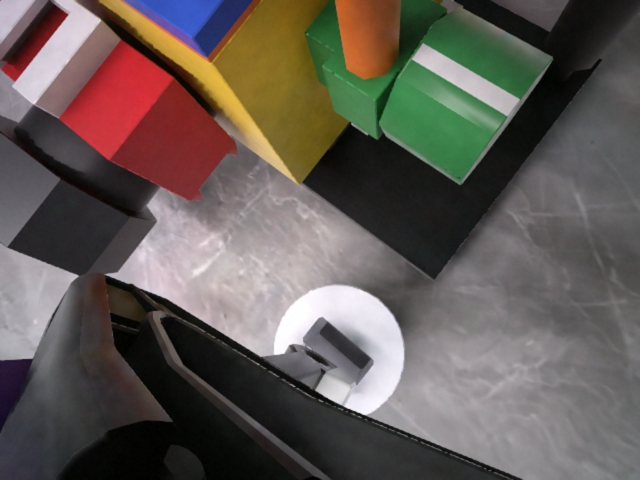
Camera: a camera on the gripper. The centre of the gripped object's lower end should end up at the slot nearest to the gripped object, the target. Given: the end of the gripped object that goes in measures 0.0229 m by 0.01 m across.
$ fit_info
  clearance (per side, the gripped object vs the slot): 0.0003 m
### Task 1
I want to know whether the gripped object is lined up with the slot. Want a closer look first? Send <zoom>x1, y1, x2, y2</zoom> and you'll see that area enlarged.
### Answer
<zoom>200, 280, 390, 470</zoom>
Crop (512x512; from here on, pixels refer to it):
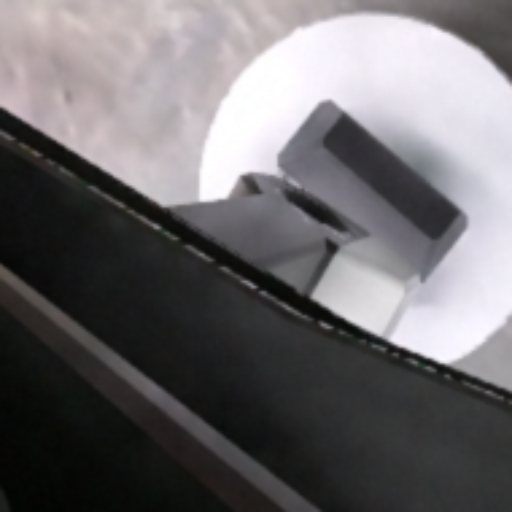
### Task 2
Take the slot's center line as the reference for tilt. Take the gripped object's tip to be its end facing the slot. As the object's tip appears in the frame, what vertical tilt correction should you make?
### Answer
Tip tilted up
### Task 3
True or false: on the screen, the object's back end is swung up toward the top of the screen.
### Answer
True
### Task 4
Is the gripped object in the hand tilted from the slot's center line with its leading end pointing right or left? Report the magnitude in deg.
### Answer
4.6° right
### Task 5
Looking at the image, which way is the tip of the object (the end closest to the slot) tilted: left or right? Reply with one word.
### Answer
right
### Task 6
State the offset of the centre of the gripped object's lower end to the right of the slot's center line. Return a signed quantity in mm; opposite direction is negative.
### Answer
-4.9
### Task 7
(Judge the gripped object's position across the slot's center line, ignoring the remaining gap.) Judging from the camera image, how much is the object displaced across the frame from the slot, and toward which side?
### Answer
4.9 mm toward the left
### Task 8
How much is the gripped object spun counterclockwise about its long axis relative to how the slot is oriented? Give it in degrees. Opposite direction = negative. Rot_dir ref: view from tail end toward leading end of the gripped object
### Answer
+8.9
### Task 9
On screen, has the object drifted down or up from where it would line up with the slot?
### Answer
Down
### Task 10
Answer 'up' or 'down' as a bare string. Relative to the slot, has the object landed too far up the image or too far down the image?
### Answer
down
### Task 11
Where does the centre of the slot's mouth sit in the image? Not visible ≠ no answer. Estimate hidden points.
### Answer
(370, 190)
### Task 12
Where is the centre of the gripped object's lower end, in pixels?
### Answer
(326, 253)
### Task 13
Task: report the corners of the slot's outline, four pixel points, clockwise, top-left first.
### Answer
(325, 95), (473, 220), (418, 289), (272, 161)
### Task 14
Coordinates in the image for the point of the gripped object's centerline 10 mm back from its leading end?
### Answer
(305, 261)
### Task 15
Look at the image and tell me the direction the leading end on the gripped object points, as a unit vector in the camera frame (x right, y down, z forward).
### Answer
[0.24, 0.22, 0.95]
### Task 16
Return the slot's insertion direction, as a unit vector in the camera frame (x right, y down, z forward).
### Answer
[0.16, 0.16, 0.97]
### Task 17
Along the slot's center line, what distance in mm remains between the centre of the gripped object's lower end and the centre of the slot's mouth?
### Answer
Can't tell exactly from nearly end-on: roughly 0 to 11 mm. A look from the side would help.
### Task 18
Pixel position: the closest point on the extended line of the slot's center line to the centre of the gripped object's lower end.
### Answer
(366, 194)
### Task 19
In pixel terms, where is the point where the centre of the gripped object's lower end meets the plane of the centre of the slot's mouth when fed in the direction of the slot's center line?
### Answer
(332, 247)
